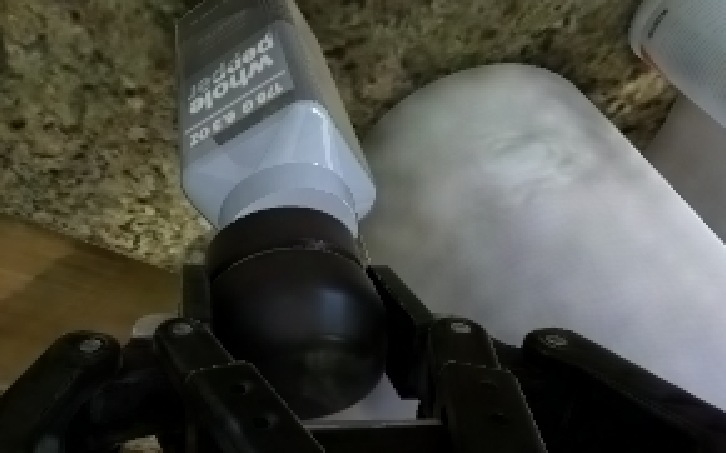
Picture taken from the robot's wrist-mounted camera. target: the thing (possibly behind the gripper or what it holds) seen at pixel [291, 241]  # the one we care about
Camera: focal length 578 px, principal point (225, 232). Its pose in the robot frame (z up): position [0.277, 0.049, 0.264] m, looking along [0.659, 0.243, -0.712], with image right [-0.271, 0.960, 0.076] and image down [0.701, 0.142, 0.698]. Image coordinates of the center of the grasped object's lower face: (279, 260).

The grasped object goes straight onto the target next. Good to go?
No. Tilt the grasped object's rear end 2° toward the camera, pivoting on its leading end. Shift the grasped object 4.7 mm right and 3.2 mm toward the camera. Then guide it straight on.
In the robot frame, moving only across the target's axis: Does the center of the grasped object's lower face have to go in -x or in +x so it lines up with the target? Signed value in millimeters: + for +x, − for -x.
-5.0
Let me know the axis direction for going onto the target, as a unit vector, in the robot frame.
[0.00, 0.00, -1.00]
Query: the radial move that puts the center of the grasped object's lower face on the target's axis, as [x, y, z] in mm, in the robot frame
[-5.0, 2.7, 0.0]
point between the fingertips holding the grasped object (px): (283, 292)
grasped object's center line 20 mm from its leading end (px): (288, 314)
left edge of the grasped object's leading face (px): (204, 273)
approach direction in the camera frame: [-0.08, -0.70, 0.71]
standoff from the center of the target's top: 3.6 mm
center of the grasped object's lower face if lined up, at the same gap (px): (293, 250)
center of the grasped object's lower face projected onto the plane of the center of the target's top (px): (278, 251)
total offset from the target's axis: 5.7 mm
